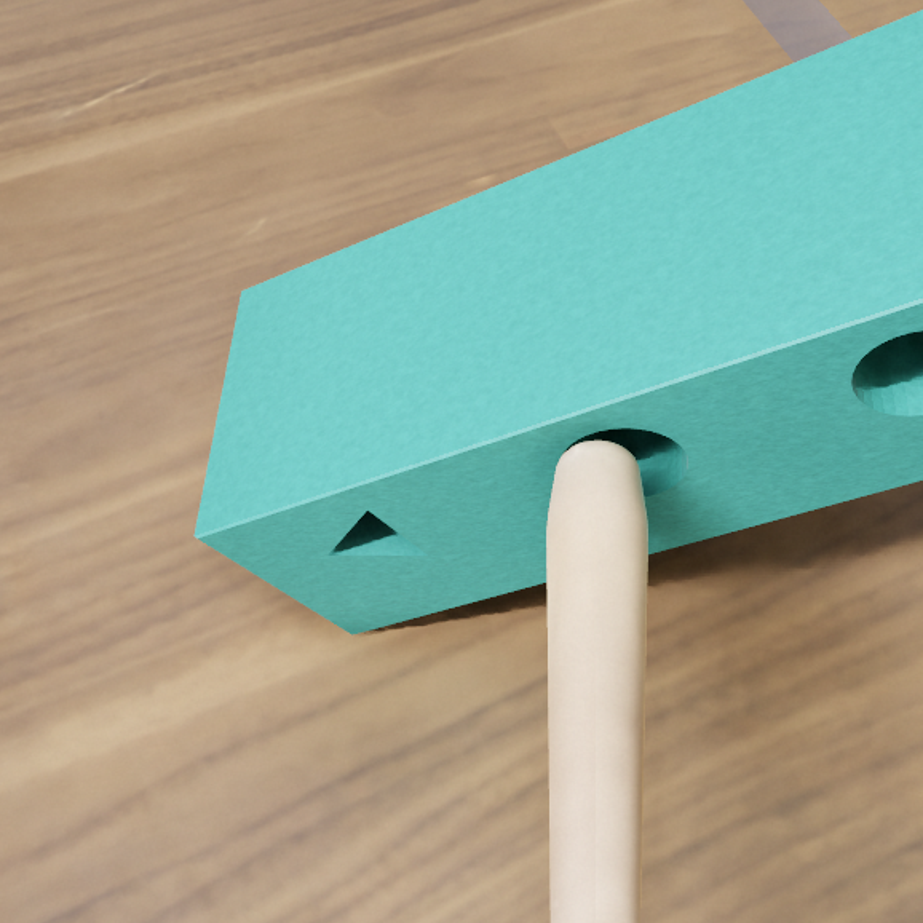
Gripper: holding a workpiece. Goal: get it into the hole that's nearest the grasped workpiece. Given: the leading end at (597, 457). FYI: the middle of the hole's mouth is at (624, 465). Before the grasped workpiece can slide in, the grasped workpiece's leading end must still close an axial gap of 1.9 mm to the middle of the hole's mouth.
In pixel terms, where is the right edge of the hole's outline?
(688, 464)
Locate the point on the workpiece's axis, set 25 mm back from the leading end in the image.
(597, 582)
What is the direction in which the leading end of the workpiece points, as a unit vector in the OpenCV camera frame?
[-0.01, -0.80, 0.60]
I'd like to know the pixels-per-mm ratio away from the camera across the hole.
3.1
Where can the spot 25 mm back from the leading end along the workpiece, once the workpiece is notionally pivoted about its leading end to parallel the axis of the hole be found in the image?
(598, 586)
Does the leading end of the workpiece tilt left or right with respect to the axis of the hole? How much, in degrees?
0°
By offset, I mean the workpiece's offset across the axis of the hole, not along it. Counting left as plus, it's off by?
4.6 mm
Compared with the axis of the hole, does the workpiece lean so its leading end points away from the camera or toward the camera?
Away
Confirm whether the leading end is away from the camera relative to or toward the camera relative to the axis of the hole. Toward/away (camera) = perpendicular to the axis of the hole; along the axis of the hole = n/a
Toward
